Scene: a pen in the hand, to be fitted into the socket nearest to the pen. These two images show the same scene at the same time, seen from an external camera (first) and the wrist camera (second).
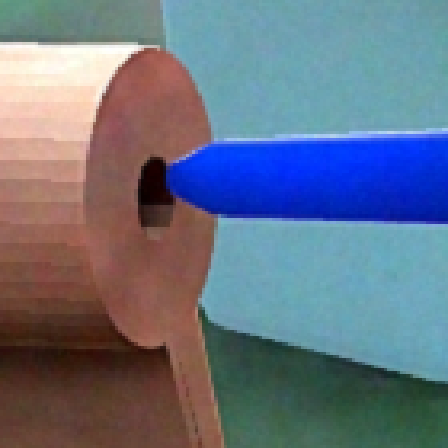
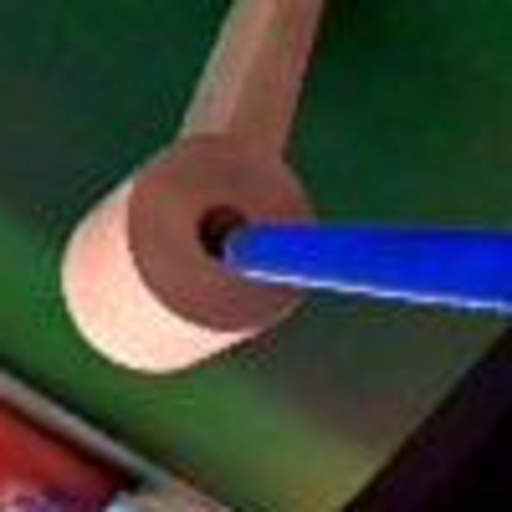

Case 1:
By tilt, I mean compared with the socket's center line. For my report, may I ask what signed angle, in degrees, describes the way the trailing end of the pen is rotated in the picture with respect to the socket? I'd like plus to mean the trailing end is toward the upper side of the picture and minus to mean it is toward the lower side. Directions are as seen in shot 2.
-14°
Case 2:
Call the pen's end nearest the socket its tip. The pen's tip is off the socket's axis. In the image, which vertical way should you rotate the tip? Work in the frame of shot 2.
Down
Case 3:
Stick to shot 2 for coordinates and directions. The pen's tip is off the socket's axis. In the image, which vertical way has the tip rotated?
Up
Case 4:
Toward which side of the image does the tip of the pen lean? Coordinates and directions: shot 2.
Left
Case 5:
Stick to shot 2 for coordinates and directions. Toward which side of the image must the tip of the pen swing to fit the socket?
Right
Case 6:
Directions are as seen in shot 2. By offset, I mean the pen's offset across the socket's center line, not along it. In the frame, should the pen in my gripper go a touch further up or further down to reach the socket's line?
up
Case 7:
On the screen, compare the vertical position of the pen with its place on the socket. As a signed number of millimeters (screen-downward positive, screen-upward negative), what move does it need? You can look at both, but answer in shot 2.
-3 mm
